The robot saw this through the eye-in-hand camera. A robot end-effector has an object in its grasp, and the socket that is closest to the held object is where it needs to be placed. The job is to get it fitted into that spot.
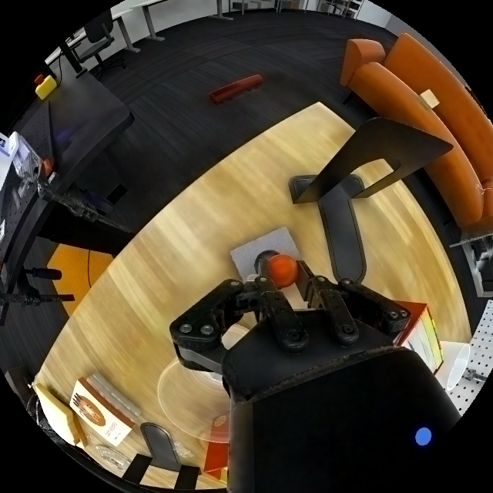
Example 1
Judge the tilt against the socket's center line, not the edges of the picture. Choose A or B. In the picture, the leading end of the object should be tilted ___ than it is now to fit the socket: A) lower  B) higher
A
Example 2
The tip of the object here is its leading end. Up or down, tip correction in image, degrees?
Down 6.5°
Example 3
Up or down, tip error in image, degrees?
Up 6.5°
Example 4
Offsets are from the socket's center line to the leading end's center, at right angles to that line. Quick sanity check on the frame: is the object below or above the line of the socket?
Below
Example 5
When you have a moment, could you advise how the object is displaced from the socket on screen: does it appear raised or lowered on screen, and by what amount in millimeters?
Lowered, 5.4 mm
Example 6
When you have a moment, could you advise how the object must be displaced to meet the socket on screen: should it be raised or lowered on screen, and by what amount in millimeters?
Raised, 5.4 mm
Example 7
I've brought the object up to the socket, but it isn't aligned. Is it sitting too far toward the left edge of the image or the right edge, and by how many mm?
The right edge, 7.5 mm
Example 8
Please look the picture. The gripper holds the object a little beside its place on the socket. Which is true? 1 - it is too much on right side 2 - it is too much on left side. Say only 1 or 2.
1
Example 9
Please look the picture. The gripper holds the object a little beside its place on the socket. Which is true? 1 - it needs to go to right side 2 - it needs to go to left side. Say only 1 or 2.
2
